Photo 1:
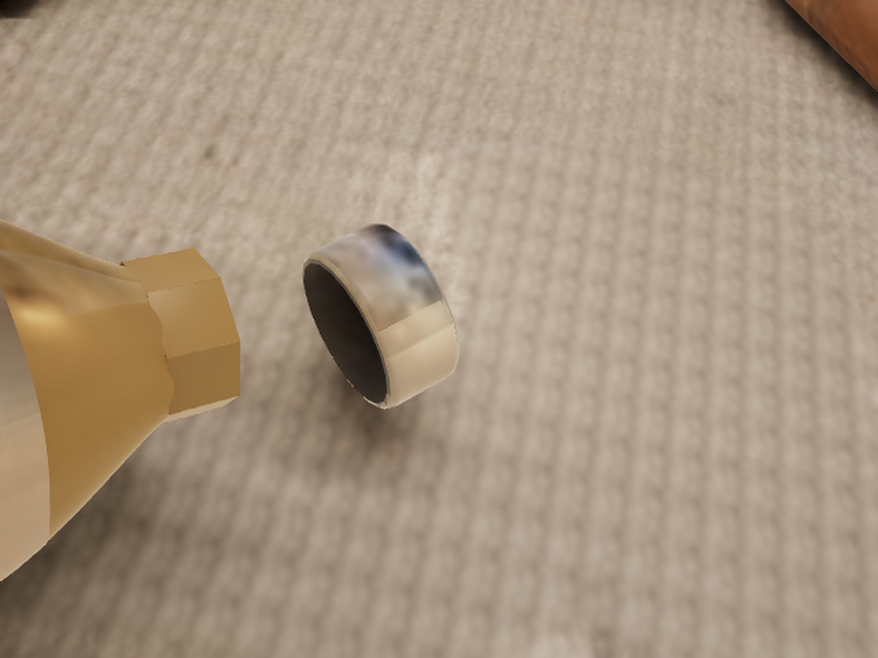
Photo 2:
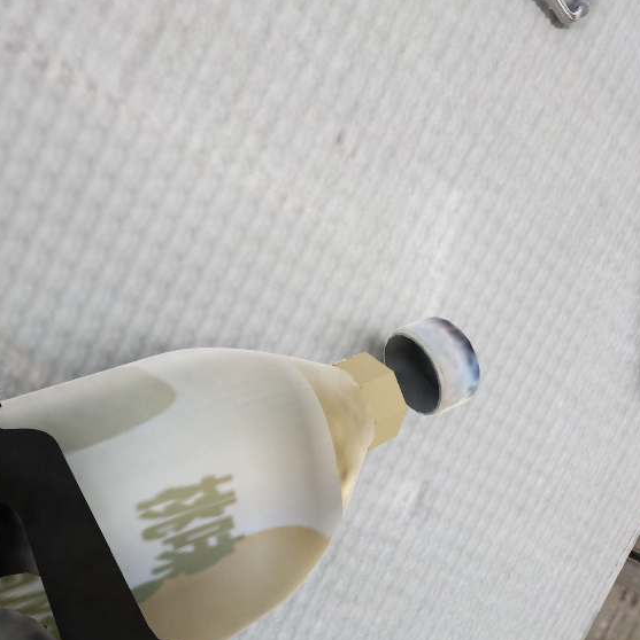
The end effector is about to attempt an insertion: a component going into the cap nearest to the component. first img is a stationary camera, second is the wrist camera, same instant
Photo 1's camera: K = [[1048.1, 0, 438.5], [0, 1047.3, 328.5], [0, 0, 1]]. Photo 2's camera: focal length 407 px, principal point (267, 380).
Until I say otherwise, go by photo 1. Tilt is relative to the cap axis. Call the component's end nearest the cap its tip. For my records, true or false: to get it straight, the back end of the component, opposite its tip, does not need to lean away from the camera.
False

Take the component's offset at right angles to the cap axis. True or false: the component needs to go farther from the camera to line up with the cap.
True

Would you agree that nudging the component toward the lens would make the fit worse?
Yes

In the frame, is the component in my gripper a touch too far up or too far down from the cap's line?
up

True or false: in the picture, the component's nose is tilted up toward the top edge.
False

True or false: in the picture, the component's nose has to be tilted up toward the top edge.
True
